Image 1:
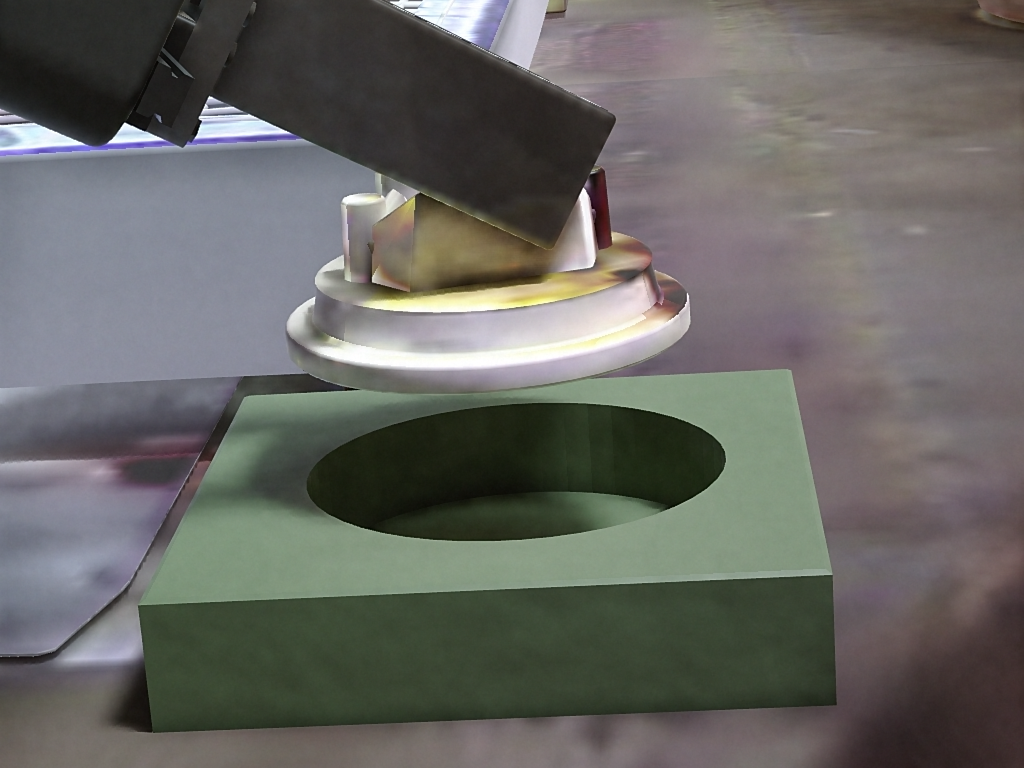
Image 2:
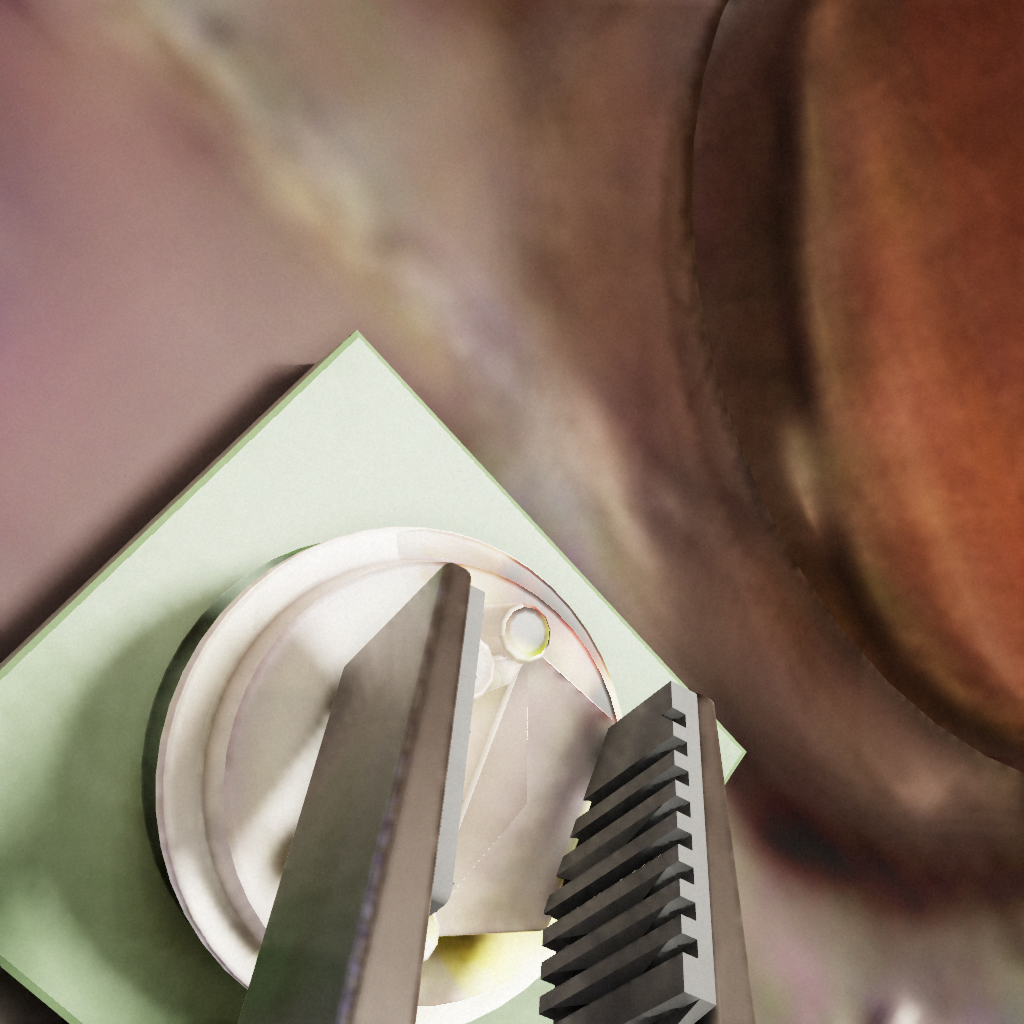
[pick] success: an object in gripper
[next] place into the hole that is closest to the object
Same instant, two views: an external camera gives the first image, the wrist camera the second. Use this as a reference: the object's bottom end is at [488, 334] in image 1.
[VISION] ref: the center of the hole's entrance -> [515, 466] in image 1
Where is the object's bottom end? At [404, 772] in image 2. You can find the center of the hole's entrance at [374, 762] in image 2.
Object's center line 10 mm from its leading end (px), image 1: [484, 277]
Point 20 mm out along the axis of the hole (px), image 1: [507, 352]
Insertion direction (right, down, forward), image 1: [0.07, 0.95, 0.29]
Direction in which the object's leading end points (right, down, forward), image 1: [0.07, 0.95, 0.29]
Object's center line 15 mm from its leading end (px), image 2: [449, 778]
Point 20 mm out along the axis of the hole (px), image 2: [425, 767]
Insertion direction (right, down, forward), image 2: [-0.46, 0.15, 0.88]
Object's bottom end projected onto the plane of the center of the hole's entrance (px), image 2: [349, 766]
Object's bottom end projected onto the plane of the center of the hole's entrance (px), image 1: [498, 462]
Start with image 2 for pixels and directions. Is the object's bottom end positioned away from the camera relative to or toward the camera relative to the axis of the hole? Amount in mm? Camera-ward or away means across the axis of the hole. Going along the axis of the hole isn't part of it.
4.0 mm toward
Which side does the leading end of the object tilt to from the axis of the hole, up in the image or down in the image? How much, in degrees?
0°
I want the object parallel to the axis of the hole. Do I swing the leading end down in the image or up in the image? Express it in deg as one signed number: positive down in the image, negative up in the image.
0
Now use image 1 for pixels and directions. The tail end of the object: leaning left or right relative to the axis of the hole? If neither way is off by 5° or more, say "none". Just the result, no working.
none
